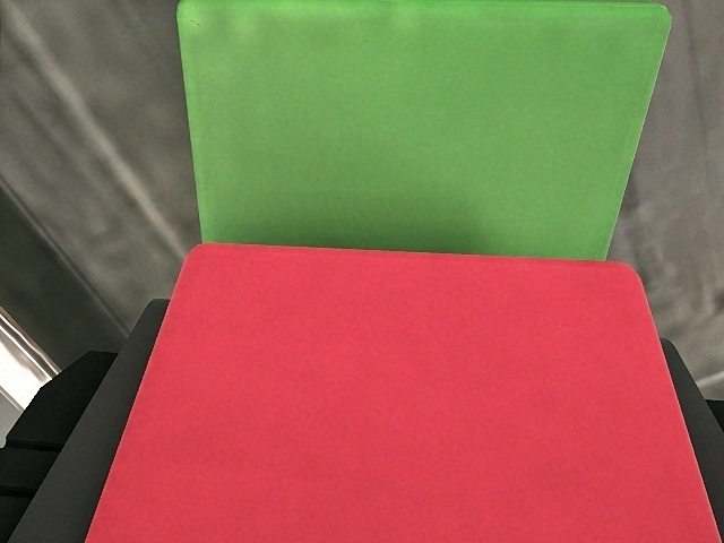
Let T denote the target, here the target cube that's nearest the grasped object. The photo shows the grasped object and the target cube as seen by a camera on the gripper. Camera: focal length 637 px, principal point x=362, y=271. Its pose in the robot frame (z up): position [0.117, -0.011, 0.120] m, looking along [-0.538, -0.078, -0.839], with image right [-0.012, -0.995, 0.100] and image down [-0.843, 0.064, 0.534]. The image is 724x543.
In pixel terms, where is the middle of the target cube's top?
x=416, y=232
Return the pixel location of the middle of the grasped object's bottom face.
x=400, y=370
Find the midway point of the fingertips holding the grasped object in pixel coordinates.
x=398, y=434
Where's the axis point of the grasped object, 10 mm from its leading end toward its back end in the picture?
x=397, y=464
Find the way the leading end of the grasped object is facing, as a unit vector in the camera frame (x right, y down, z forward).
[0.07, -0.73, 0.68]
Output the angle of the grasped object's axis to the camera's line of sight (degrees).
56.0 degrees
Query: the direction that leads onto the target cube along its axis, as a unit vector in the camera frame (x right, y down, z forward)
[-0.10, -0.53, 0.84]
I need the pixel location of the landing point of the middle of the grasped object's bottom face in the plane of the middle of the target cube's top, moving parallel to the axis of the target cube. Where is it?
x=379, y=275
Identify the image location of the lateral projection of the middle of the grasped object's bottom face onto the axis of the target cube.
x=448, y=321
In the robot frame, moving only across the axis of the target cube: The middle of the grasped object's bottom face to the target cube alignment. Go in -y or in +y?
-y
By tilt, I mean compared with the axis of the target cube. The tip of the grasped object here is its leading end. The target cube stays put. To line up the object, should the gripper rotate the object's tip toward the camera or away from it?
Rotate the tip 12.0° away from the camera.
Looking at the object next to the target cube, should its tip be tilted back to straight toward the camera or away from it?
Its tip should be tilted back away from the camera.
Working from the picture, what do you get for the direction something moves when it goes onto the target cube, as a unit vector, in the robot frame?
[0.00, 0.00, -1.00]
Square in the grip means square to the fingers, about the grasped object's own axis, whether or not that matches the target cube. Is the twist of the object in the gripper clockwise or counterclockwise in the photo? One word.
counterclockwise
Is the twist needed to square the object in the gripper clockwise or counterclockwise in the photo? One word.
clockwise
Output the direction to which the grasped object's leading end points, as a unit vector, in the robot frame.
[0.25, -0.17, -0.95]
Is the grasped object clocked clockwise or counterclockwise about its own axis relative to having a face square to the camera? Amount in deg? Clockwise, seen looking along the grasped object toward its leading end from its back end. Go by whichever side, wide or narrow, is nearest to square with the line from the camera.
clockwise, 1.4 degrees
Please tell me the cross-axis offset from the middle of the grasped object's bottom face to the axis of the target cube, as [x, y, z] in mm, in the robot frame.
[5.6, -4.5, 0.0]
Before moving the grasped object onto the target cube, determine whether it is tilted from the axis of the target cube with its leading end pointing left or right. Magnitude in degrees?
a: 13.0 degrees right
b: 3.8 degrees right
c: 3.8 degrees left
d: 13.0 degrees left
a
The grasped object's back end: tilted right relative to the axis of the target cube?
no
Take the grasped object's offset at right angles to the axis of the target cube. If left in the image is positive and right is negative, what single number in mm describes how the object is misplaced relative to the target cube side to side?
+5.7 mm
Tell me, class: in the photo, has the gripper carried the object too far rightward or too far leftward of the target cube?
It has carried it too far leftward.
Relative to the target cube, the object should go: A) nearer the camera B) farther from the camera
A
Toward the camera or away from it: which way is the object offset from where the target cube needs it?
Away
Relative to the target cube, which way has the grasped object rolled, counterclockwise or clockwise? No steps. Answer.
counterclockwise
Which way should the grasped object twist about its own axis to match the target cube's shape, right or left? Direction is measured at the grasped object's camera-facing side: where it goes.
right
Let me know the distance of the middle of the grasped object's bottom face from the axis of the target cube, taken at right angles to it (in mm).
7.2 mm
